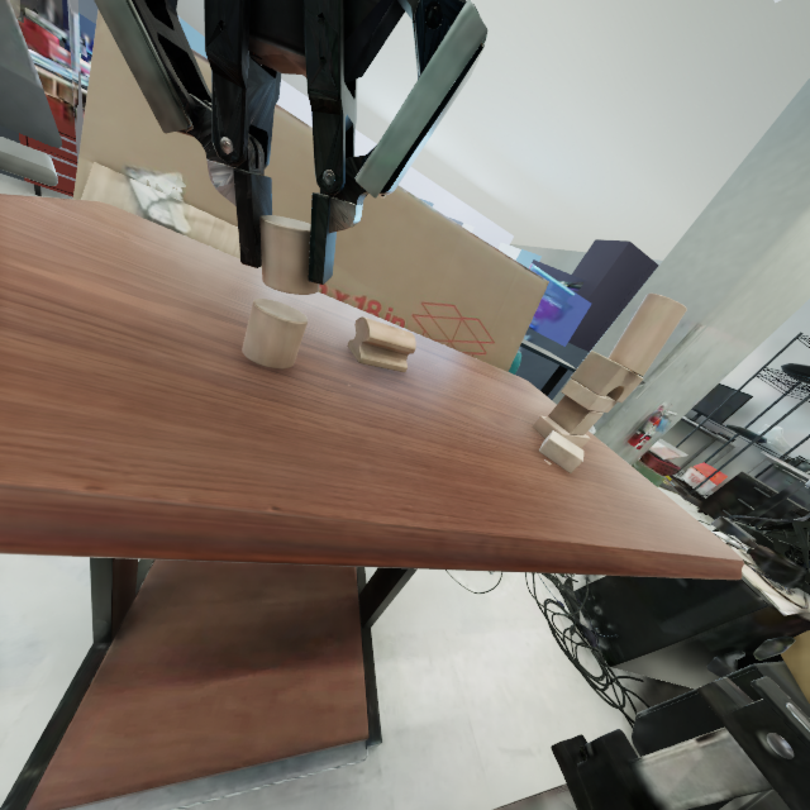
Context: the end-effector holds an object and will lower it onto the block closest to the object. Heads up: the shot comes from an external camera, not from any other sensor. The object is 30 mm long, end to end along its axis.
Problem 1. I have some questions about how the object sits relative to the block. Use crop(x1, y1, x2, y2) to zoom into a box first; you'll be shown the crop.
crop(230, 210, 370, 350)
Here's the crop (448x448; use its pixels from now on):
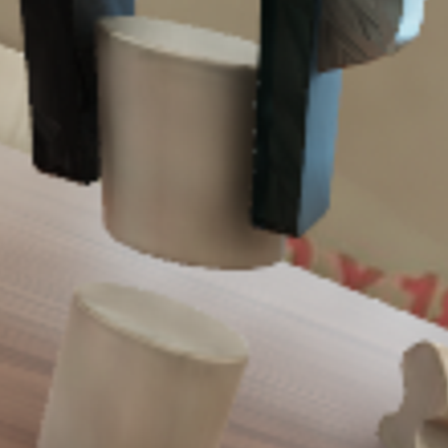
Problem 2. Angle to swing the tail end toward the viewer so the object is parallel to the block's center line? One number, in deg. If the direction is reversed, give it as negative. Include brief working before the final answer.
If it were straight, the object would be seen about 78° from end-on
It's seen about 73° from end-on
Its tail end leans 78 - 73 = 5° toward the viewer, so its leading end points away from the viewer
Answer: -5
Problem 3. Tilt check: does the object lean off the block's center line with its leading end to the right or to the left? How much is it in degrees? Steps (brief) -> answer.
Leading end at [197, 240]
30 mm back along its center line: [200, 40]
If it were straight, that would be at [247, 56]
The difference has a component of 50.6 px to the left
At about 7.42 px/mm, that's 50.6 / 7.42 = 6.8 mm
Its tail end leans asin(6.8 / 30) = 13° that way, so its leading end points to the right
Answer: right, 13°
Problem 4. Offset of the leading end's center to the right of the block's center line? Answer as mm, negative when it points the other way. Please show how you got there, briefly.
Leading end at [197, 240], block at [166, 319]
Gap along the axis ≈ 13.5 mm
Pushed straight on, it lands at [177, 314]
Its miss has a component of 9.3 px to the right
Scale that way ≈ 6.42 px/mm
Offset = 9.3 / 6.42 = 1.4 mm
Answer: 1.4
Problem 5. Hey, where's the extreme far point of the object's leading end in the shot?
[202, 215]
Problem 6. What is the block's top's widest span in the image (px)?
187 px
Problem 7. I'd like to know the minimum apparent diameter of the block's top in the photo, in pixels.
49 px
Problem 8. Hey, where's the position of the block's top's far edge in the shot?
[173, 296]
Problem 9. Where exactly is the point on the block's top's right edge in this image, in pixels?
[252, 349]
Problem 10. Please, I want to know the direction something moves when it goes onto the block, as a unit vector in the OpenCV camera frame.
[-0.43, 0.80, 0.42]
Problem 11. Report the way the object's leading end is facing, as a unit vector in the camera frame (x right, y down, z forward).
[-0.24, 0.78, 0.58]
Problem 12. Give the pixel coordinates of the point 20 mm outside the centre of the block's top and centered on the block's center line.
[197, 204]
